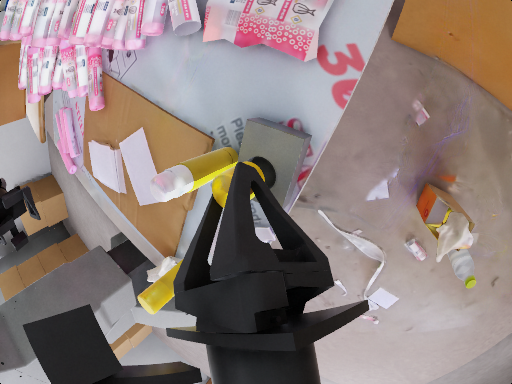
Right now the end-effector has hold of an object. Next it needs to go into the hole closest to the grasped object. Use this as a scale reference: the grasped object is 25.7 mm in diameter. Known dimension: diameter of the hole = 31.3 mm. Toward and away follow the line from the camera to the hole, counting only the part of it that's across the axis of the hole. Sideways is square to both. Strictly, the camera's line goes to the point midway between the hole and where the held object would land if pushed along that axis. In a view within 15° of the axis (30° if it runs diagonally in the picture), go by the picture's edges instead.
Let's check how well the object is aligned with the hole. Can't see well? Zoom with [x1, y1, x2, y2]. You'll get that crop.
[200, 110, 310, 220]
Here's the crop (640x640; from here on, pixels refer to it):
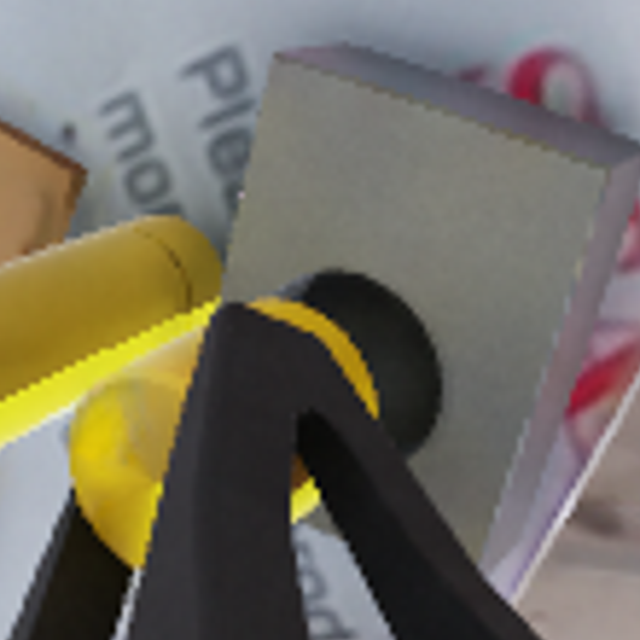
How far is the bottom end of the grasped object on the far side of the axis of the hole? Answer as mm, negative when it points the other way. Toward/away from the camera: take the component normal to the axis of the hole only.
-6.2
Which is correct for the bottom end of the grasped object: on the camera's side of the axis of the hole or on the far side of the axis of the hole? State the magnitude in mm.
6.2 mm to the camera's side
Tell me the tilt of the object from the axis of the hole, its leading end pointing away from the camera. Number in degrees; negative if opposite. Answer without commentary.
-1
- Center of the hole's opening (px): (341, 375)
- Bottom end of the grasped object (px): (284, 397)
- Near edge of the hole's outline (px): (423, 324)
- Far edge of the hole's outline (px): (266, 422)
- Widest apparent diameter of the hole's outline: 215 px
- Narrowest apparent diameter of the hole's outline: 184 px
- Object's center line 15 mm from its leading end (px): (222, 438)
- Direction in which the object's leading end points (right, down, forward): [0.45, -0.37, 0.81]
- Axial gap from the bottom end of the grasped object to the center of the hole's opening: 25.1 mm
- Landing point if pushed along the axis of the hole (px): (366, 346)
